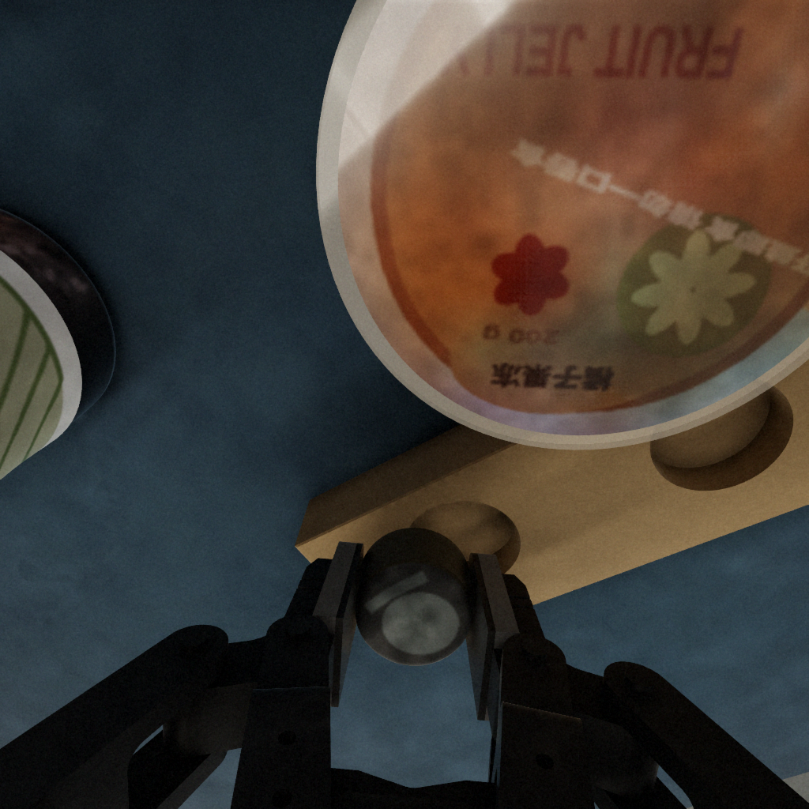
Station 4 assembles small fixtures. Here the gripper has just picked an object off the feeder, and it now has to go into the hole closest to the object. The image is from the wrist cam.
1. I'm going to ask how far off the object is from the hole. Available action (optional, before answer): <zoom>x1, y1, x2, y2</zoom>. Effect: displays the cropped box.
<zoom>260, 360, 660, 760</zoom>
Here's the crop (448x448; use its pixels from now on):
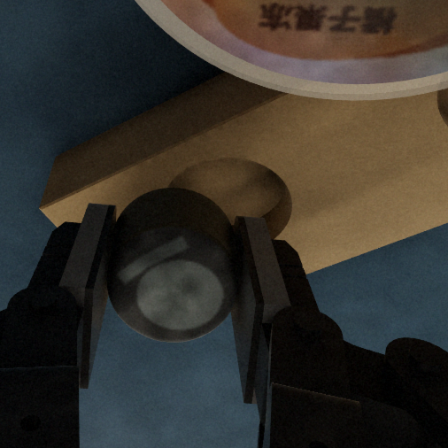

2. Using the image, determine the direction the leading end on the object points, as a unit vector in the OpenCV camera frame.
[0.04, -0.21, 0.98]

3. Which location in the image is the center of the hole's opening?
(226, 208)

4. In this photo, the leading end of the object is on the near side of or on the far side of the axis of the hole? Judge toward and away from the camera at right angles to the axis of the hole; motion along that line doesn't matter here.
near side

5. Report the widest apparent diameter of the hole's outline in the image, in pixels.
129 px

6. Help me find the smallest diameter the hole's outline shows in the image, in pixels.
96 px

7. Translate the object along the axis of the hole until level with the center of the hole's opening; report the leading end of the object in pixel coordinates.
(175, 203)

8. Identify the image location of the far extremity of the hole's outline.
(225, 253)

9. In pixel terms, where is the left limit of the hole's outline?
(162, 207)

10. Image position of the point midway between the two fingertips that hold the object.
(172, 258)

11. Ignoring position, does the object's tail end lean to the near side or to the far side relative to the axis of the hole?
near side

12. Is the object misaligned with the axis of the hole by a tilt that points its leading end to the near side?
no

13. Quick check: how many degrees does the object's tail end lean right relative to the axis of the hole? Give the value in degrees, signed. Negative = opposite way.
1

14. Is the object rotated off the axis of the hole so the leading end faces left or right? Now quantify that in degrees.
left, 1°

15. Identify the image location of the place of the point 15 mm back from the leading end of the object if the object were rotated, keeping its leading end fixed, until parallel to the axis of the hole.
(170, 295)

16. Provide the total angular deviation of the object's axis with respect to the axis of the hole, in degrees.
17°
